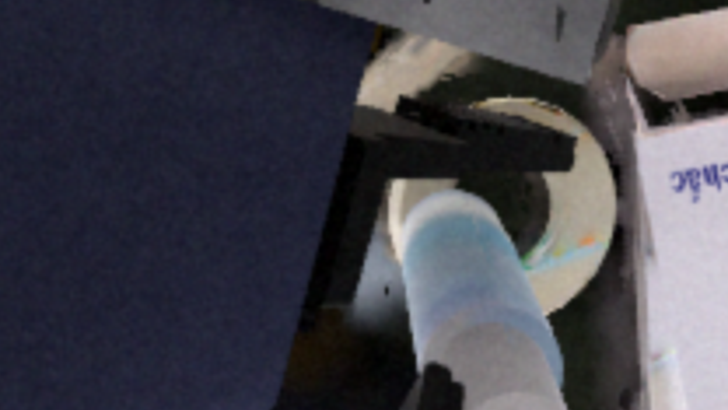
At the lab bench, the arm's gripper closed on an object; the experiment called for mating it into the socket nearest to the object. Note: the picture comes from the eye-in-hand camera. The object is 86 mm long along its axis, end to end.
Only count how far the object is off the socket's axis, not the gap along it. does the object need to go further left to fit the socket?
no

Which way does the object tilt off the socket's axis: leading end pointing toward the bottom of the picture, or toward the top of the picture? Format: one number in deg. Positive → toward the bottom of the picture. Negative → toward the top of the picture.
-13

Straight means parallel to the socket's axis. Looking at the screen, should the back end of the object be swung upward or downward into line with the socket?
upward

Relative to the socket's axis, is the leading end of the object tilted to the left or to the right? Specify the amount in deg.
5° right

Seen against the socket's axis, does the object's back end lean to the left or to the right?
left

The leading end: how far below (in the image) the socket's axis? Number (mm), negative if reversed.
5.4

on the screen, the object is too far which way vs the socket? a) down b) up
a
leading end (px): [452, 240]
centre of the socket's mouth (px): [510, 211]
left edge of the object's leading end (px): [399, 240]
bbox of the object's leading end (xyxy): [401, 190, 502, 289]
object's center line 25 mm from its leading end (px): [465, 283]
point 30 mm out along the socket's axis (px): [548, 220]
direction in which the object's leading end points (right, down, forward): [-0.16, -0.28, 0.94]
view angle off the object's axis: 19°
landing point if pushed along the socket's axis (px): [446, 238]
